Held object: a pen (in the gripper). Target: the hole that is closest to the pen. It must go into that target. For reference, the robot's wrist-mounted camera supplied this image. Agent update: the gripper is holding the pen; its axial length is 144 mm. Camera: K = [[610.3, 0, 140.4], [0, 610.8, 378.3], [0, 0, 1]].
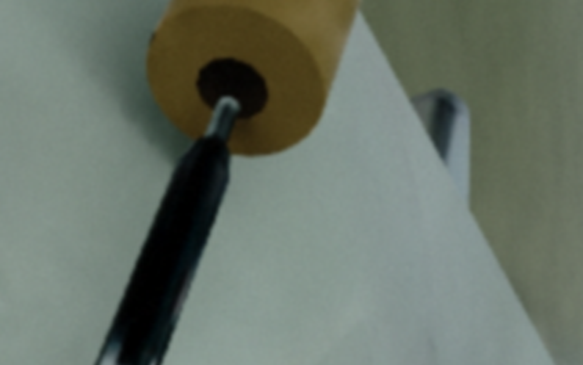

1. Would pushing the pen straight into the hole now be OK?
Yes. It's lined up and straight, so slide it straight in.
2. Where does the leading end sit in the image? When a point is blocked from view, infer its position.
[228, 106]
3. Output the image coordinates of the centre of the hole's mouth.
[231, 90]
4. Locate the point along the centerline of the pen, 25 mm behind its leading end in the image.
[188, 209]
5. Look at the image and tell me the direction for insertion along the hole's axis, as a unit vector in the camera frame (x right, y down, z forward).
[0.35, -0.89, 0.31]
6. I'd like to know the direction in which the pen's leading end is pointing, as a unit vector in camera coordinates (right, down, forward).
[0.33, -0.89, 0.32]
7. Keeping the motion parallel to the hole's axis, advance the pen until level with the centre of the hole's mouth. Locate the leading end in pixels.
[232, 97]
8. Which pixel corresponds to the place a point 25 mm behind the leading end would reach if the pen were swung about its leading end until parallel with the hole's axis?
[186, 209]
